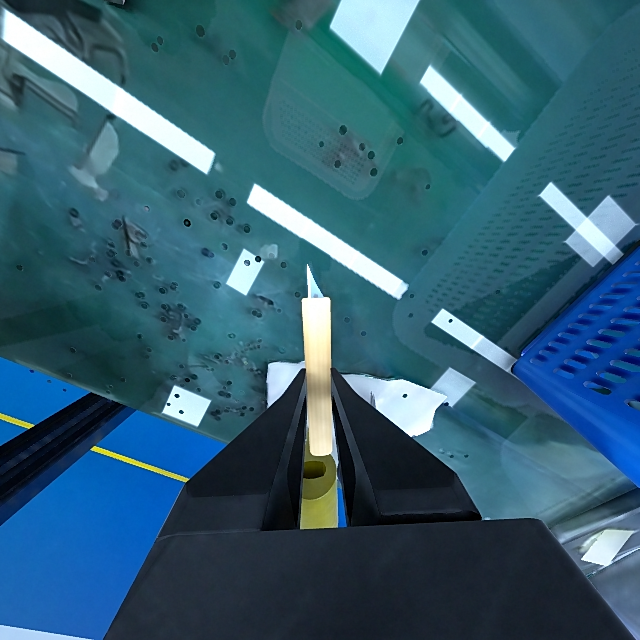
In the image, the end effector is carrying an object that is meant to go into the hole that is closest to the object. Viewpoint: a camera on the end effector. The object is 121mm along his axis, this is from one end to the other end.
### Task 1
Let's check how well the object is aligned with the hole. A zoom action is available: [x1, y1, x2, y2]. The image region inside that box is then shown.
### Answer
[250, 360, 400, 510]
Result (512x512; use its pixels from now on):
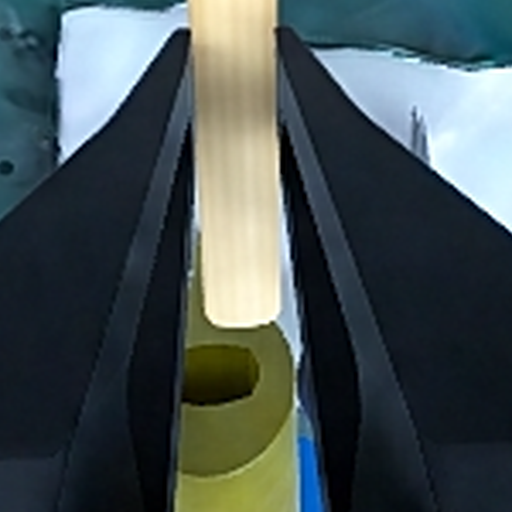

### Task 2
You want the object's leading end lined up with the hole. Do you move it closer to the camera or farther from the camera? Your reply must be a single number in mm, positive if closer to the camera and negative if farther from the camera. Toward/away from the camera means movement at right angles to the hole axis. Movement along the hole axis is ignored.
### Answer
-3

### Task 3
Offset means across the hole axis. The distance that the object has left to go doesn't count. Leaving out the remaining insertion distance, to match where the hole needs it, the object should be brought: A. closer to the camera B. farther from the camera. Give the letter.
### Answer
B

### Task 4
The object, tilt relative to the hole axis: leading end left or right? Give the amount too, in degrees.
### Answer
Left, 1.6 deg

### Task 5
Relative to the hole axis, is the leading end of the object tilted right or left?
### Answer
Left

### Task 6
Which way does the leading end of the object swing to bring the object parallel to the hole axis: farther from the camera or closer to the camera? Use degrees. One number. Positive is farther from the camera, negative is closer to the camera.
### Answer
4.8

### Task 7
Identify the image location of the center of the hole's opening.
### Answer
(210, 373)

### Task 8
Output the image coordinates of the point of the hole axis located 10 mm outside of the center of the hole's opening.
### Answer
(207, 339)

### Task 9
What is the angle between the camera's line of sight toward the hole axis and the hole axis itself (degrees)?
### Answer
33.0 deg

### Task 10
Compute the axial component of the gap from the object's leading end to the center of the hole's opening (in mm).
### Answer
20 mm

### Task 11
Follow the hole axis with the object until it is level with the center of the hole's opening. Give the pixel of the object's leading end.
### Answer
(247, 385)
